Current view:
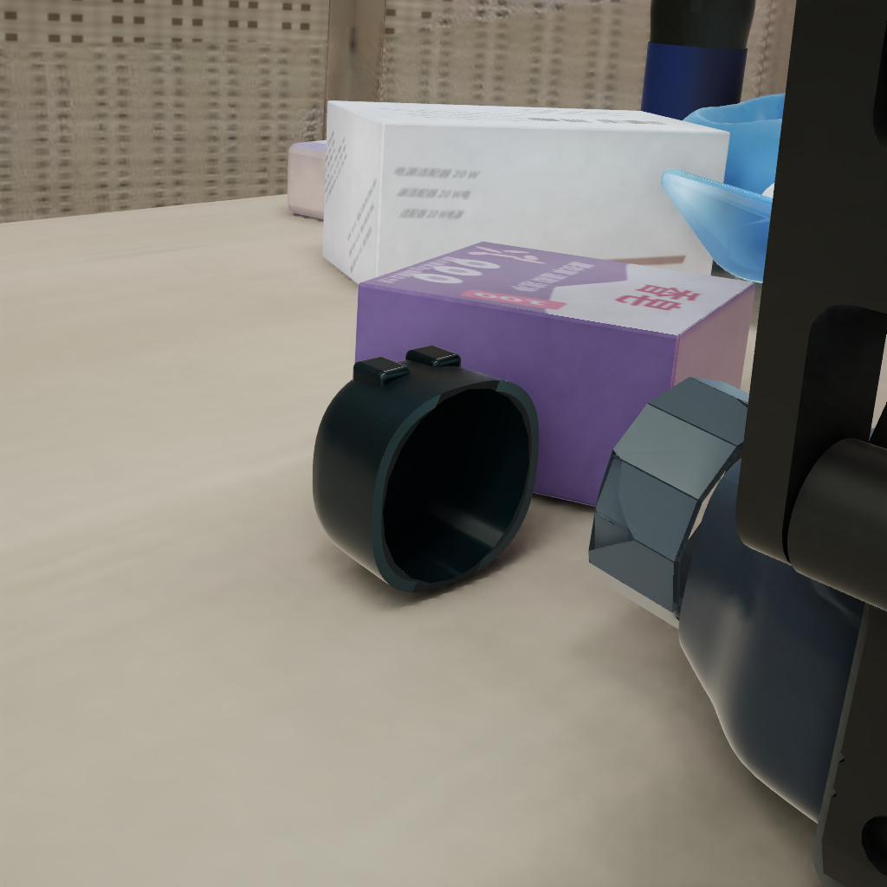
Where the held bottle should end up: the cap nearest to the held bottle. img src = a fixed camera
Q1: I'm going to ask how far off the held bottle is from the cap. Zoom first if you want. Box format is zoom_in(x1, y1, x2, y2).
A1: zoom_in(340, 120, 880, 660)
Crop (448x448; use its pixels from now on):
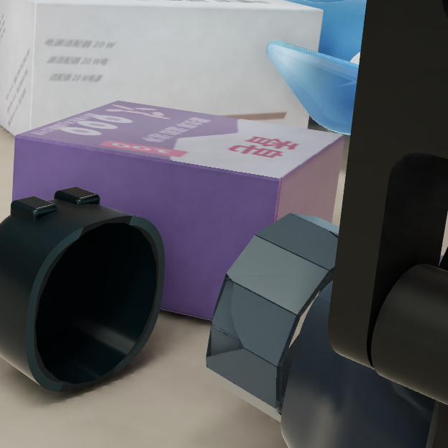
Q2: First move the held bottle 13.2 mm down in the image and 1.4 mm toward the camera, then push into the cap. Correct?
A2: Not yet. Tilt the held bottle's tail end 5.1 deg up in the image, pivoting on its leading end. Then make that move, and guide it straight in.
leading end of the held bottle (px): [269, 301]
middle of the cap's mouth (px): [99, 304]
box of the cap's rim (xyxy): [35, 222, 156, 382]
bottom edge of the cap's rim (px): [65, 382]
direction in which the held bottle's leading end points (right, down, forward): [-0.66, -0.38, 0.64]
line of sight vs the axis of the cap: 50.7 deg
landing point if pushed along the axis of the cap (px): [129, 246]
